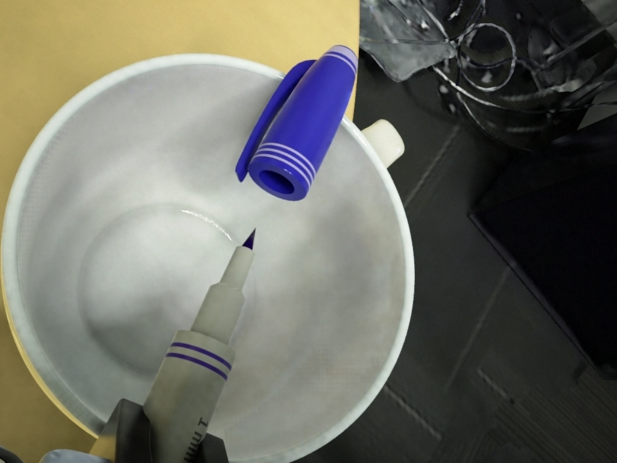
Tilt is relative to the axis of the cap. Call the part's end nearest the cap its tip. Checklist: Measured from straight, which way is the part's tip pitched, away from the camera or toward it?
The tip is pitched 5° away from the camera.
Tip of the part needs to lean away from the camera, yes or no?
No
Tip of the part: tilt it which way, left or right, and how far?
4° to the right
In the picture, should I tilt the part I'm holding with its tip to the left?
No
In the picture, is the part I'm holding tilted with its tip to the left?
Yes
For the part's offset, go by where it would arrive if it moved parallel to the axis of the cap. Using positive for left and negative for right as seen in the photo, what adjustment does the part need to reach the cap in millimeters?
+0.7 mm
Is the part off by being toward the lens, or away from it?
Away from the lens, 1.6 mm.
